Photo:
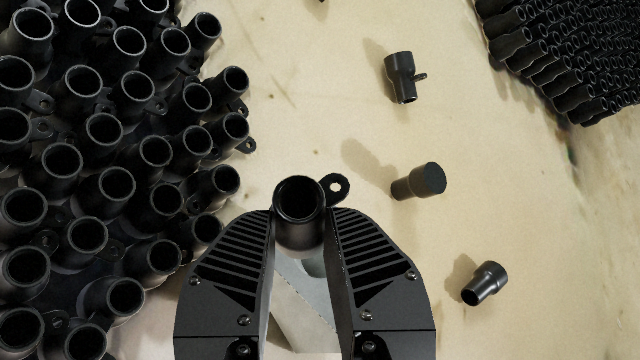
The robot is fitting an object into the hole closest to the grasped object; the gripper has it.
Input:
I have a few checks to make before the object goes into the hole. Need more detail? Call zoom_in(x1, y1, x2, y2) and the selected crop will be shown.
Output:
zoom_in(230, 160, 380, 310)
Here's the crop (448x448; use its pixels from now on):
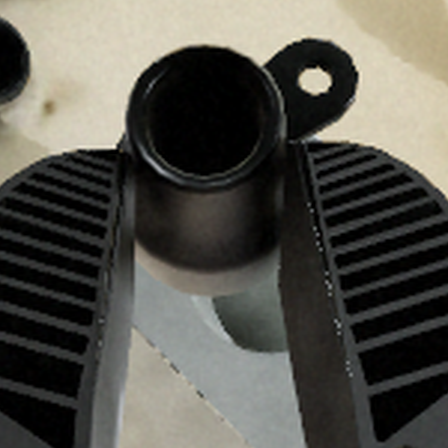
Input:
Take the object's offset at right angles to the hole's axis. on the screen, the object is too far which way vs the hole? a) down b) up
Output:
b
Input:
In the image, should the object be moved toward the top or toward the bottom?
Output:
Bottom
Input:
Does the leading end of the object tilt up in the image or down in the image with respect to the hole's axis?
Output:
Down
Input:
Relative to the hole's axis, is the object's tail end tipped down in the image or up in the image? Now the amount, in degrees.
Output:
Up, 4.6°
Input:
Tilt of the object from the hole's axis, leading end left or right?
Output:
Left
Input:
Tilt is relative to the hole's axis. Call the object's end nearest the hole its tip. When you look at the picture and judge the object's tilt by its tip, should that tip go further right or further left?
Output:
The tip should go further right.
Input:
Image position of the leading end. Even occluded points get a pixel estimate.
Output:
(212, 204)
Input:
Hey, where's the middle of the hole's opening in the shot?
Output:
(270, 268)
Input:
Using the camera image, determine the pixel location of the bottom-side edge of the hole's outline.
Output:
(270, 354)
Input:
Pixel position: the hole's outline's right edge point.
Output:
(354, 266)
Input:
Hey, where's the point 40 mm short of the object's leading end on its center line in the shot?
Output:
(204, 119)
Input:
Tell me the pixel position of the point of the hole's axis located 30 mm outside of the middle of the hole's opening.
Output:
(243, 242)
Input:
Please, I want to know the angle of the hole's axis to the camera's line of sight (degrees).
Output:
10.4°
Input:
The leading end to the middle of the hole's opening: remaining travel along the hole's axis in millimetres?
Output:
Unclear from nearly end-on: probably 30 to 57 mm. A look from the side would help.
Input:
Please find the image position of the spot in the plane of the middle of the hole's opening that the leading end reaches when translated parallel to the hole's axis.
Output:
(252, 243)
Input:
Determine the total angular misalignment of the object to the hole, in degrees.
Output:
9.5°
